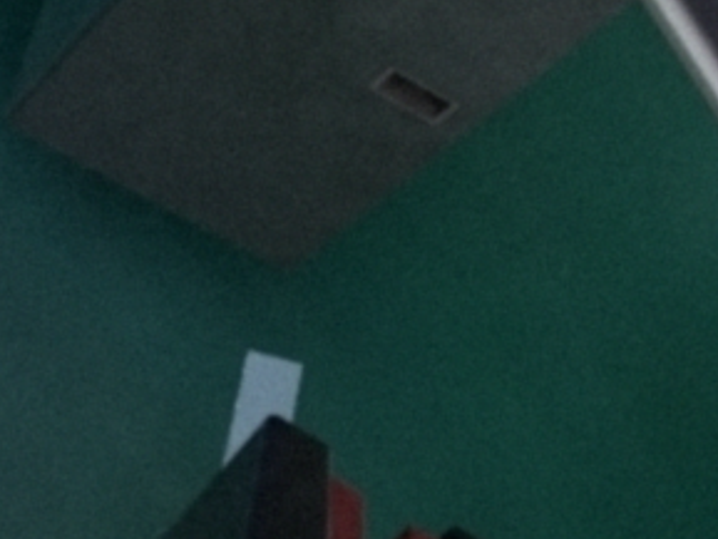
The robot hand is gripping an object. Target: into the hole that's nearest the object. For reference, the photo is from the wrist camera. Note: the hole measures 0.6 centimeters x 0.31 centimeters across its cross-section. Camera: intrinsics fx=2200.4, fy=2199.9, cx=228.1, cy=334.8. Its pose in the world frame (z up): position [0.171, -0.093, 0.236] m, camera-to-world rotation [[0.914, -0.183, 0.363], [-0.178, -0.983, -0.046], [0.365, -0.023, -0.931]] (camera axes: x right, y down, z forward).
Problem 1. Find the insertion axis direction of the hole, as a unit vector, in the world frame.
[0.54, 0.74, -0.40]
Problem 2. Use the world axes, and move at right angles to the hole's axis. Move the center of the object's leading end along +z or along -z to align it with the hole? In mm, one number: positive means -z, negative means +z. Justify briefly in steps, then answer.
Move right ≈ 6.2 mm, along [0.83, -0.40, 0.39]
Move to the far side ≈ -0.2 mm, along [0.13, -0.54, -0.83]
z: 6.2 × 0.39 + -0.2 × -0.83 = 2.6 mm
Answer: -2.6
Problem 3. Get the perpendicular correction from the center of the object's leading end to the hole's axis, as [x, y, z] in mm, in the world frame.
[5.1, -2.3, 2.6]
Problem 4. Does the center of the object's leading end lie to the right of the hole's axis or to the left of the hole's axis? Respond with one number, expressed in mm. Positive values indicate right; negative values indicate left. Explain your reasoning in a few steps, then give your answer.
Leading end at (273, 364), hole at (413, 96)
Gap along the axis ≈ 29.5 mm
Pushed straight in, it lands at (343, 81)
Its miss has a component of 72.1 px left
Scale that way ≈ 11.62 px/mm
Offset = 72.1 / 11.62 = 6.2 mm
Answer: -6.2
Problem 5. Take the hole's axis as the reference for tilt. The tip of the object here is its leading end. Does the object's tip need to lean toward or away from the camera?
It needs to lean toward the camera.
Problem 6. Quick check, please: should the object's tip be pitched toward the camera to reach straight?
Yes
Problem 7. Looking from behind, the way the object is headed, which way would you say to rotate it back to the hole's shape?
Clockwise.
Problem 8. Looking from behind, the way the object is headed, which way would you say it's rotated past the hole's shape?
Counterclockwise.
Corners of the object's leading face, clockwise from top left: (249, 350), (302, 364), (298, 377), (245, 363)
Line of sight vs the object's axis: 41°
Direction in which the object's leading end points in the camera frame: [0.15, -0.64, 0.76]
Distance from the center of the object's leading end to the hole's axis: 6.2 mm
